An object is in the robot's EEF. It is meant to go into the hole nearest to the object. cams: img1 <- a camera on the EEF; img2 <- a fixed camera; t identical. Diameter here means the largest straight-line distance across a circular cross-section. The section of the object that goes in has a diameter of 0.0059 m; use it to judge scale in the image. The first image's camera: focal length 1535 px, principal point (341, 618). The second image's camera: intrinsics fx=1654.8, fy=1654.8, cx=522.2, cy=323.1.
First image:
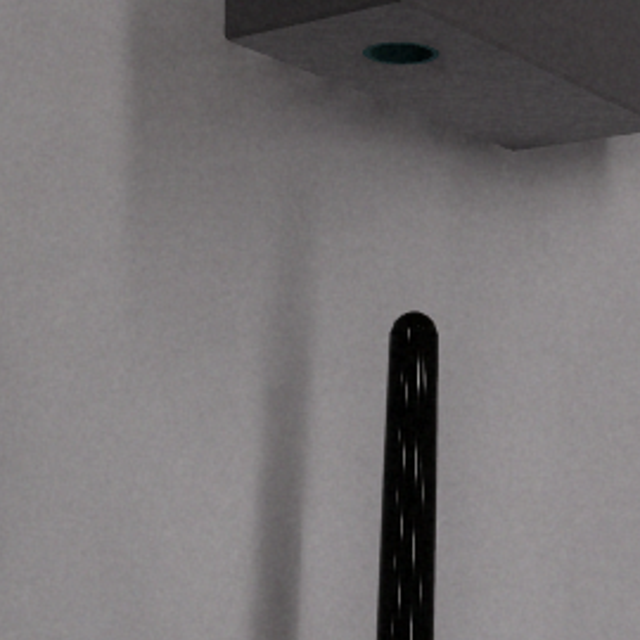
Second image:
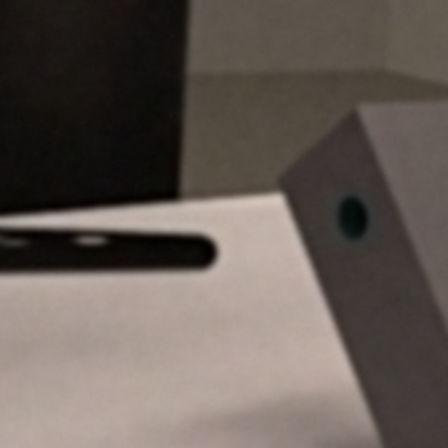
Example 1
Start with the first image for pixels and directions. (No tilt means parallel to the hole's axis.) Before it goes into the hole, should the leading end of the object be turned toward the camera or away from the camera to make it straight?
toward
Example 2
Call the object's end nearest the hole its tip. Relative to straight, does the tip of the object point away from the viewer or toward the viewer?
away
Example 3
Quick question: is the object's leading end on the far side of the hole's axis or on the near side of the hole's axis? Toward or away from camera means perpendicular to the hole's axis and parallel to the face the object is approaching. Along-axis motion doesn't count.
far side
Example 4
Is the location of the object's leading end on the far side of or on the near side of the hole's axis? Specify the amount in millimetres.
2 mm to the far side
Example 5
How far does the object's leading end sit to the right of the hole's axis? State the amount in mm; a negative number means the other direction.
2
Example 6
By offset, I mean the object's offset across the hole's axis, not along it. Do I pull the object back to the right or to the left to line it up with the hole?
left
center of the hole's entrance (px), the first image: (401, 53)
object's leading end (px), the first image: (414, 312)
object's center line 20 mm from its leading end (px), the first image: (409, 488)
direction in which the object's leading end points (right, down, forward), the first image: [0.03, -1.00, 0.04]
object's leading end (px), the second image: (215, 252)
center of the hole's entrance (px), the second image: (352, 218)
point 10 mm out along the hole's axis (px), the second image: (302, 223)
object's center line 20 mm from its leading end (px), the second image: (93, 251)
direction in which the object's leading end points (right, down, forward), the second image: [0.67, -0.02, 0.75]
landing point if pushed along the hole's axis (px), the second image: (362, 236)
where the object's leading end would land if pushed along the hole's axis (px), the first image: (422, 60)
